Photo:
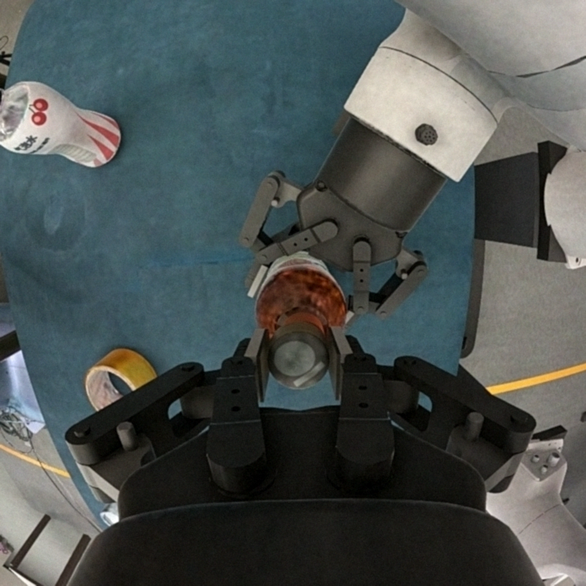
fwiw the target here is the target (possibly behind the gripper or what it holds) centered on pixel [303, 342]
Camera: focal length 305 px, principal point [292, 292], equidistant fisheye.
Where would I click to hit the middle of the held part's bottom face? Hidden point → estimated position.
[298, 349]
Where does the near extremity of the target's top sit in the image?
[301, 321]
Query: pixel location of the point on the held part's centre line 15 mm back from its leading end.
[298, 359]
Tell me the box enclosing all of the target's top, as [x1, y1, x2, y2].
[280, 321, 325, 362]
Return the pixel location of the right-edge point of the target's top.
[325, 341]
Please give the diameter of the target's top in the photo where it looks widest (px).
46 px
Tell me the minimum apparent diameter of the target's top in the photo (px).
42 px
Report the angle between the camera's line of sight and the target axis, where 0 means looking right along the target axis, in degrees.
22.7 degrees
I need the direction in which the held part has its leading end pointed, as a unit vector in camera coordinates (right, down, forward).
[0.00, -0.14, 0.99]
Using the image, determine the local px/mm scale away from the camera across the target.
1.7
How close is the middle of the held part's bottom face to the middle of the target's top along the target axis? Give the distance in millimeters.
10.4 mm
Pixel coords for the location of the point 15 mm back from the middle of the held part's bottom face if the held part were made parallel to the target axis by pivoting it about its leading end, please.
[298, 362]
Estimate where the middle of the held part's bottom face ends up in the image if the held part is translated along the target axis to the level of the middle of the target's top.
[297, 342]
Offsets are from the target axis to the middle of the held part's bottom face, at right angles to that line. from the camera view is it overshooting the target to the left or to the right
to the left
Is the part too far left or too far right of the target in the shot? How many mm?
Left, 2.9 mm
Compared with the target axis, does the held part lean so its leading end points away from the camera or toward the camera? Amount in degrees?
Away, 5.3 degrees
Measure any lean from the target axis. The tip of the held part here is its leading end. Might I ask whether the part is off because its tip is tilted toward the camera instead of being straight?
No
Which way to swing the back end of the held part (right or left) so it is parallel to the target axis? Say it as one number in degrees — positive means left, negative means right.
0.0
